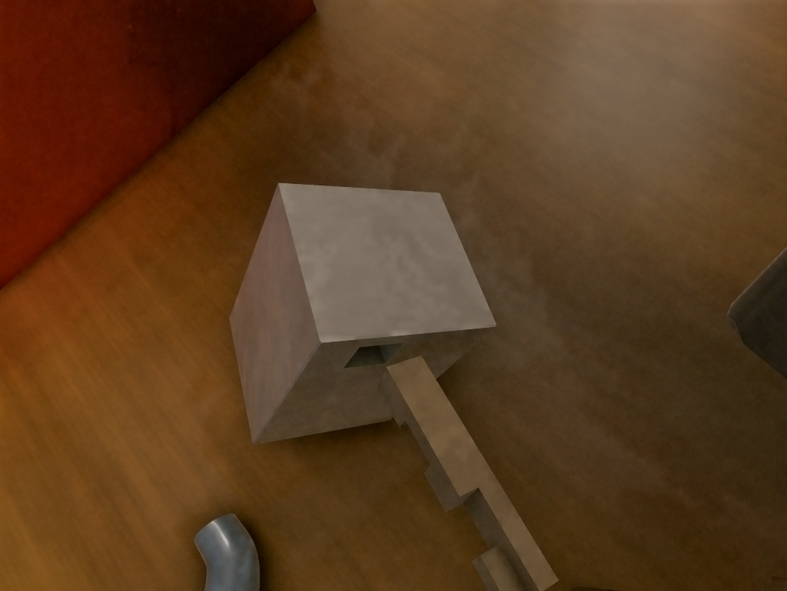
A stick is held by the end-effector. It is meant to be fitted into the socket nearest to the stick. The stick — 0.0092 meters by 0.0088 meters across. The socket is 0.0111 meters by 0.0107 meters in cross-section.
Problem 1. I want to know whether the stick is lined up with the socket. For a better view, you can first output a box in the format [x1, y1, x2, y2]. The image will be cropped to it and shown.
[310, 280, 550, 520]
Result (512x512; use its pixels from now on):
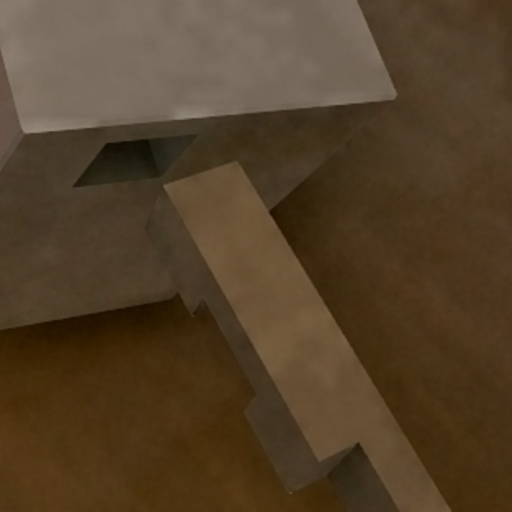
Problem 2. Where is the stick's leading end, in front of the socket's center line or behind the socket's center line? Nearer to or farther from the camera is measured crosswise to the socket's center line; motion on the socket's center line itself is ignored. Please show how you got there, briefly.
Leading end at x=190, y=194, socket at x=134, y=161
Gap along the axis ≈ 5.2 mm
Pushed straight in, it lands at x=176, y=151
Its miss has a component of 3.7 px away from the viewer
Scale that way ≈ 3.26 px/mm
Offset = 3.7 / 3.26 = 1.1 mm
Final answer: Behind
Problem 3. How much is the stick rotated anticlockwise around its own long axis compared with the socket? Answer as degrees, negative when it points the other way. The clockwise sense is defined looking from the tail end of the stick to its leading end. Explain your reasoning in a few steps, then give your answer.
Across its leading end, its midline runs from x=153, y=207 to x=226, y=182
Matched to the socket, that would run from x=154, y=204 to x=224, y=185
So it's rolled about 7° anticlockwise
Final answer: 7
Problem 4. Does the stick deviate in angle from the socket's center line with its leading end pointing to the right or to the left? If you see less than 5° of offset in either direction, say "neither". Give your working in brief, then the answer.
Leading end at x=190, y=194
30 mm back along its center line: x=338, y=452
If it were straight, that would be at x=283, y=480
The difference has a component of 60.2 px to the right
At about 10.48 px/mm, that's 60.2 / 10.48 = 5.7 mm
Its tail end leans asin(5.7 / 30) = 11° that way, so its leading end points to the left
Final answer: Left
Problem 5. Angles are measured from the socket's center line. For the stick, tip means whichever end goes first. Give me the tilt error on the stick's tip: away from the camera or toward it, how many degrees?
Away from the camera, 4°
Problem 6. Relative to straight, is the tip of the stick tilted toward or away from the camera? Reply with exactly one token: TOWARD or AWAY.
AWAY
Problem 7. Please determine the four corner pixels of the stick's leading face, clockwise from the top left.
x=163, y=185, x=237, y=160, x=215, y=203, x=144, y=228
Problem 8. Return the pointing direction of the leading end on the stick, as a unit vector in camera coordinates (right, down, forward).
[-0.46, -0.74, 0.48]
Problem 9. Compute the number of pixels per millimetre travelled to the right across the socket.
9.3
